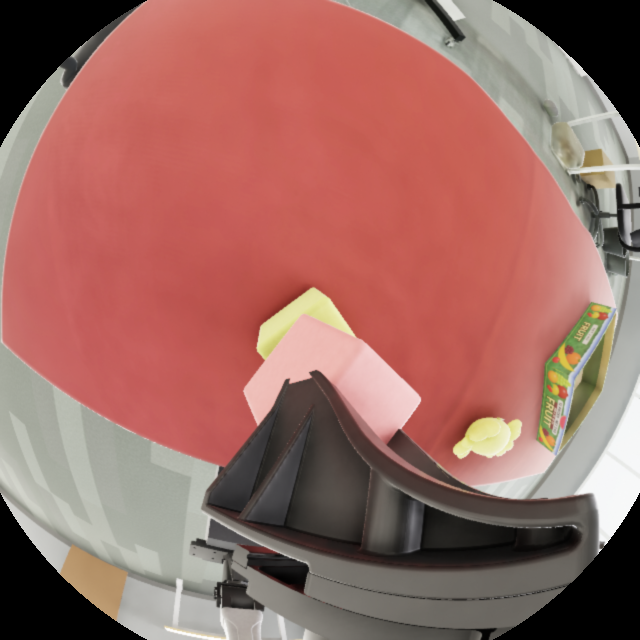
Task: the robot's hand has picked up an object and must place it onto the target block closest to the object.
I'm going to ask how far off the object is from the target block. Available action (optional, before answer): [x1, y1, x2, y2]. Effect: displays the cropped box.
[220, 210, 450, 440]
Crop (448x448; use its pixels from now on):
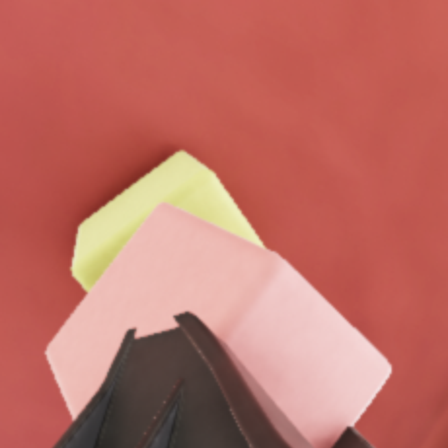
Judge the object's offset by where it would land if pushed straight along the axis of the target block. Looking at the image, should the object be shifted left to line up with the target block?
No
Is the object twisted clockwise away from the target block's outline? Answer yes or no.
No
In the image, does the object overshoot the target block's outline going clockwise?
No.
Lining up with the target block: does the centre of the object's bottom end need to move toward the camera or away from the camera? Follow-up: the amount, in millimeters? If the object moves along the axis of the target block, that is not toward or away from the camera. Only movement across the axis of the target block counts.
toward, 4.2 mm
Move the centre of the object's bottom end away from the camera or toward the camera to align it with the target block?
toward
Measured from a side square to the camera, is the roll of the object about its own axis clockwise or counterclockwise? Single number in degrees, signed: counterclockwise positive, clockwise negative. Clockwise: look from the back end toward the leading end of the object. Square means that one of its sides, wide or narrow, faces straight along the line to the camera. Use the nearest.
9
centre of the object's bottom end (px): [168, 323]
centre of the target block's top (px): [190, 286]
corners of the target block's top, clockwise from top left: [71, 272], [210, 169], [298, 297], [173, 386]
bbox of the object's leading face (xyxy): [42, 198, 273, 421]
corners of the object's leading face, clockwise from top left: [159, 198], [273, 297], [177, 421], [42, 349]
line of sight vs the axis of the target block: 24°
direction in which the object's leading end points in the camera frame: [-0.45, -0.21, 0.87]
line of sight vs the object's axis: 34°
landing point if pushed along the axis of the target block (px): [164, 307]
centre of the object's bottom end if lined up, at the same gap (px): [196, 301]
